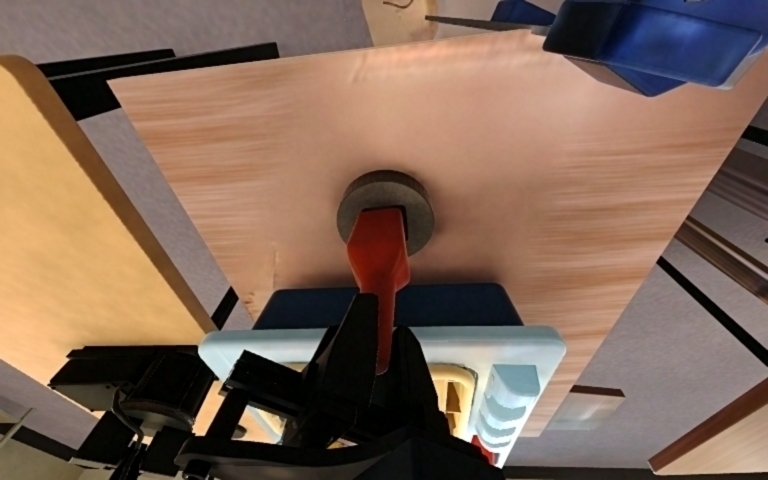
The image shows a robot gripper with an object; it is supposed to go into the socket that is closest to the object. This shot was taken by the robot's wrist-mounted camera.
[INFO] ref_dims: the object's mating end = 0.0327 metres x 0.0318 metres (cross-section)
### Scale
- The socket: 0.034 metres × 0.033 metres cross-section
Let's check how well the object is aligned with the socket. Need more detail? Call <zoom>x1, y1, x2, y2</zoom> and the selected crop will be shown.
<zoom>290, 150, 470, 330</zoom>
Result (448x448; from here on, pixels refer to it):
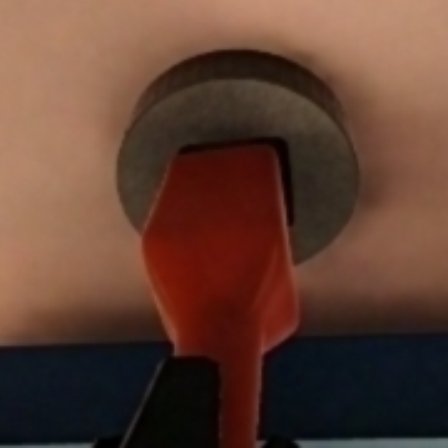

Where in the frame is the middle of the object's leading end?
(228, 196)

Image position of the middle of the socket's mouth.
(236, 188)

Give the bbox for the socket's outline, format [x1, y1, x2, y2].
[173, 135, 295, 236]

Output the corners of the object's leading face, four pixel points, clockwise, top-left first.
(163, 154), (276, 140), (289, 236), (185, 248)

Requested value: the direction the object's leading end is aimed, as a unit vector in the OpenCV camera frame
[0.03, -0.56, 0.83]

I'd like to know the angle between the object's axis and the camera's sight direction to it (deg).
32

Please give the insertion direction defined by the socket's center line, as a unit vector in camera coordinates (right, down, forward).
[0.04, -0.61, 0.79]

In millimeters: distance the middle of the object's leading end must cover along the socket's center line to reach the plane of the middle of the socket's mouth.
9 mm

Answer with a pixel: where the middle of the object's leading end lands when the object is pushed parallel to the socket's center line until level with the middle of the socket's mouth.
(229, 180)

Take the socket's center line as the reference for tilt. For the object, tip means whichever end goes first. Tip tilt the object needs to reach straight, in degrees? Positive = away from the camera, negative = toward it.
-4°

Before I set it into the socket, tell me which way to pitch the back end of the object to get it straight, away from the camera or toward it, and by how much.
Away from the camera by 4°

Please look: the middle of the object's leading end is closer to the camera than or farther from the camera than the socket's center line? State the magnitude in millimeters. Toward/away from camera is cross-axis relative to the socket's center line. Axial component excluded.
3 mm closer

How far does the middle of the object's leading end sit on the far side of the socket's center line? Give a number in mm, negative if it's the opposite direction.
-3

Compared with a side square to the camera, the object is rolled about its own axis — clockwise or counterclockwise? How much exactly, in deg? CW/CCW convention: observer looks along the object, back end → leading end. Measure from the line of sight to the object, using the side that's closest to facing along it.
13 degrees counterclockwise

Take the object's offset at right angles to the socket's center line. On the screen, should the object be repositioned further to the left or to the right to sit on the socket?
It should be repositioned further to the right.

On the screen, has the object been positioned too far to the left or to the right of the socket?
It has been positioned too far to the left.

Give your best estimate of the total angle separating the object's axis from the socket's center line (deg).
4
